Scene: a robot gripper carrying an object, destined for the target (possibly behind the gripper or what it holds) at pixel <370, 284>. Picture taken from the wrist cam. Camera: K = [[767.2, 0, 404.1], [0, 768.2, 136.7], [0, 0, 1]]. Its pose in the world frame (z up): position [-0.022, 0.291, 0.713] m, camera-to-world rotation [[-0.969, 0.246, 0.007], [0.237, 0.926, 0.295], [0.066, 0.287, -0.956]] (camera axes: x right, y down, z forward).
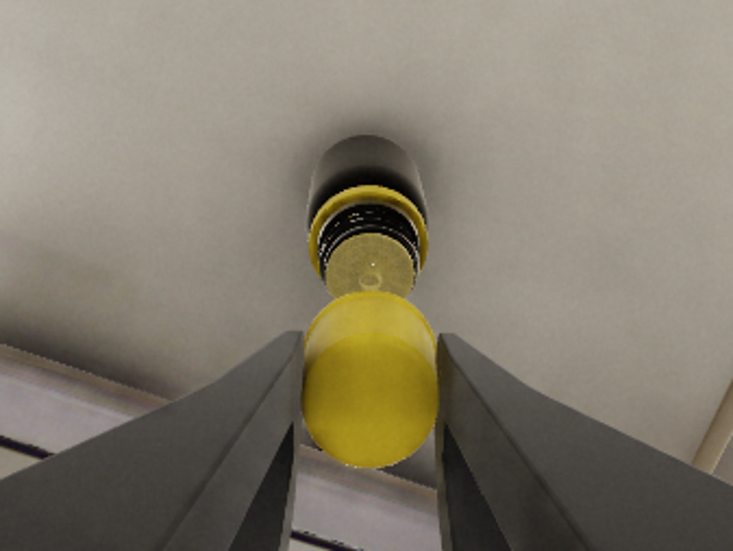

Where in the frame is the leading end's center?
(369, 356)
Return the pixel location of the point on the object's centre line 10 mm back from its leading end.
(370, 379)
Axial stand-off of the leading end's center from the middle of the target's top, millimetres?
10.6 mm
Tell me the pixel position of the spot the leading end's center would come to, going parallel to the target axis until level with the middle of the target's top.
(368, 322)
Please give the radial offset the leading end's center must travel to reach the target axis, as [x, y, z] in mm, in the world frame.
[-2.2, -7.1, 0.0]
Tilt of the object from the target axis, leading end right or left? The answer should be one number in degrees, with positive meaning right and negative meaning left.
0.4
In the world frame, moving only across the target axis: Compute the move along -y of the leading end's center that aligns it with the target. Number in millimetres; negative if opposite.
7.1
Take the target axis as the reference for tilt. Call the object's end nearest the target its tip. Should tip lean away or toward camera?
toward
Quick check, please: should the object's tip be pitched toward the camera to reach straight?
Yes
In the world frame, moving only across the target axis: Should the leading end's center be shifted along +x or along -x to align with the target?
-x
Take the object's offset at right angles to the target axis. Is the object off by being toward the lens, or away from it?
Away from the lens, 7.4 mm.
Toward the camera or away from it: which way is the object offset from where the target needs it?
Away
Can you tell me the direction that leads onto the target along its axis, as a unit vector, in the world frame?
[0.00, 0.00, -1.00]
